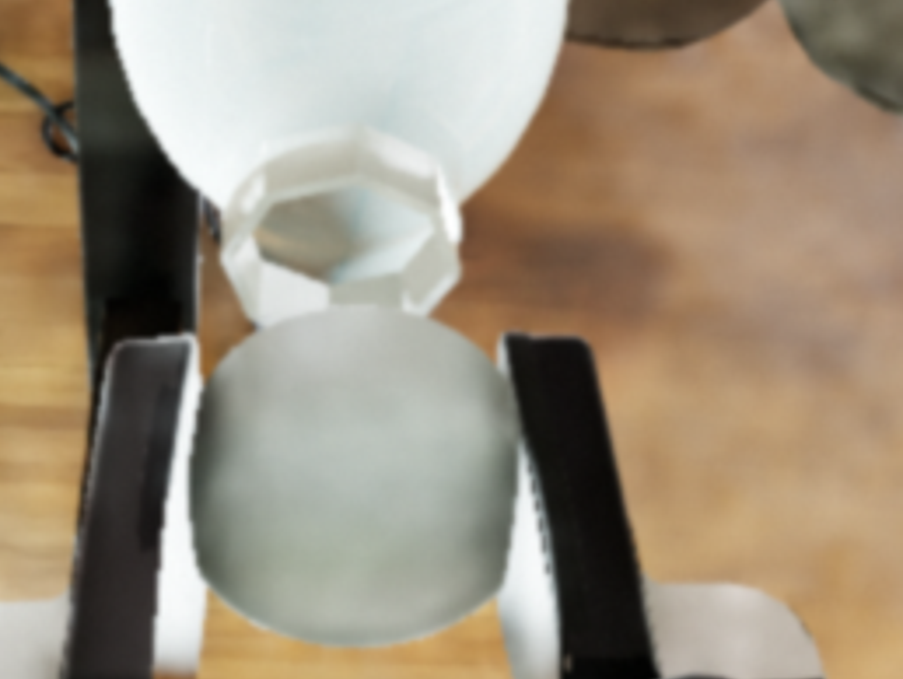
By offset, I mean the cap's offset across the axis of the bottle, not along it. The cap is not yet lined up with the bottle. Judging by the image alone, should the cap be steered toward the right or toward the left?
Toward the left
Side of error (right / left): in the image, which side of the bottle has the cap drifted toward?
Right
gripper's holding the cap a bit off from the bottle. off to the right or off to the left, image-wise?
to the right
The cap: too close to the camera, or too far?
Too close
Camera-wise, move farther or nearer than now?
Farther
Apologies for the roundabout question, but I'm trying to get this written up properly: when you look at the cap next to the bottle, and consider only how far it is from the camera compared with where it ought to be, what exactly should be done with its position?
Move it farther from the camera
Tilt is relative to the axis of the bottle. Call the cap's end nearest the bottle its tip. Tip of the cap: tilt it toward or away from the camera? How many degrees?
Toward, 13°
